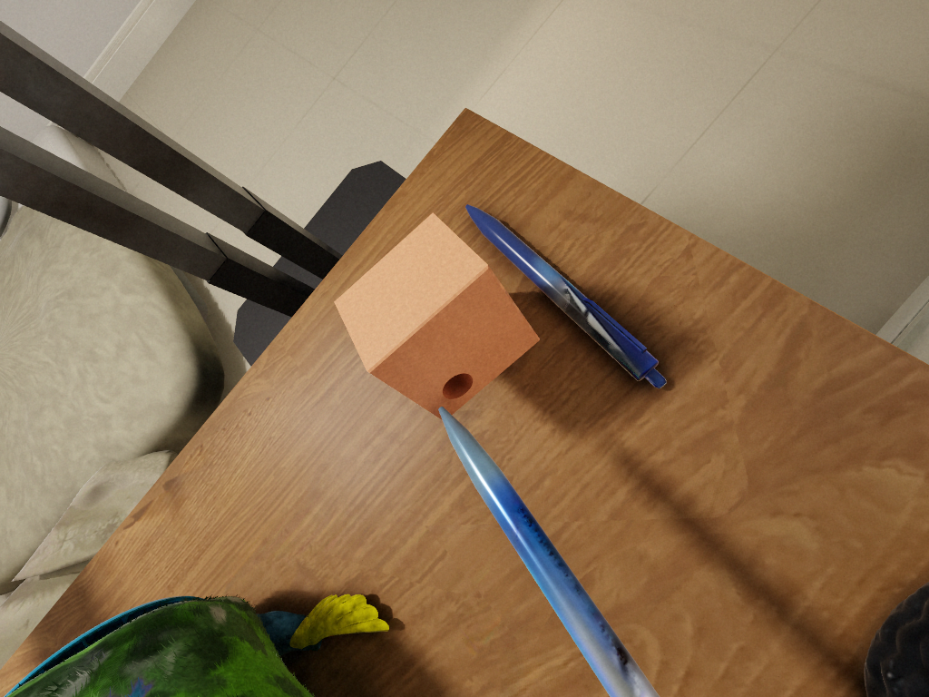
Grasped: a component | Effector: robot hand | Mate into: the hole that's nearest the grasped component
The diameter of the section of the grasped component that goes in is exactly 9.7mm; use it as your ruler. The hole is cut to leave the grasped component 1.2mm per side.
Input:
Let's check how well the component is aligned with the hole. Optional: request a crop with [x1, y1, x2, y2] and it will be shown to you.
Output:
[370, 380, 510, 520]
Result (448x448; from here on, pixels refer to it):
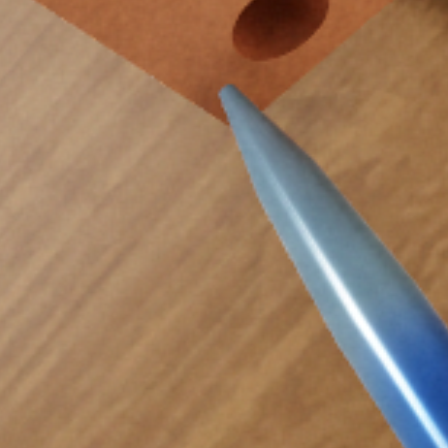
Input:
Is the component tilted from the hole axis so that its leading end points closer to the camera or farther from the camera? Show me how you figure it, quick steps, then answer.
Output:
Leading end at [226, 90]
30 mm back along its center line: [377, 315]
If it were straight, that would be at [358, 308]
The difference has a component of 20.1 px farther from the camera
At about 4.56 px/mm, that's 20.1 / 4.56 = 4.4 mm
Its back end leans asin(4.4 / 30) = 8° that way, so its leading end points closer to the camera
So: closer
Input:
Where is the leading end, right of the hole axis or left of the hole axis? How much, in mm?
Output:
9.3 mm left
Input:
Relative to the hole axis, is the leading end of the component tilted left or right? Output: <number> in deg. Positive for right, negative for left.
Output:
-2
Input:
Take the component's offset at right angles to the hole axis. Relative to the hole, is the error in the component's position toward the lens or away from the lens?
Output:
Away from the lens
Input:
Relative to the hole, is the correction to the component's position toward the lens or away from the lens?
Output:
Toward the lens
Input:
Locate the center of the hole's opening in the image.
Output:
[281, 20]
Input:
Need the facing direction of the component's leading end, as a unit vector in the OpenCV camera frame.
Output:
[-0.53, -0.66, 0.54]
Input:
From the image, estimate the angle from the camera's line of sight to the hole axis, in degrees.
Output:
53
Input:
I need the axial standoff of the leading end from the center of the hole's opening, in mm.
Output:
2.7
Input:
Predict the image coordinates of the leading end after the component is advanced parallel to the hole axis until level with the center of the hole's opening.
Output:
[216, 73]
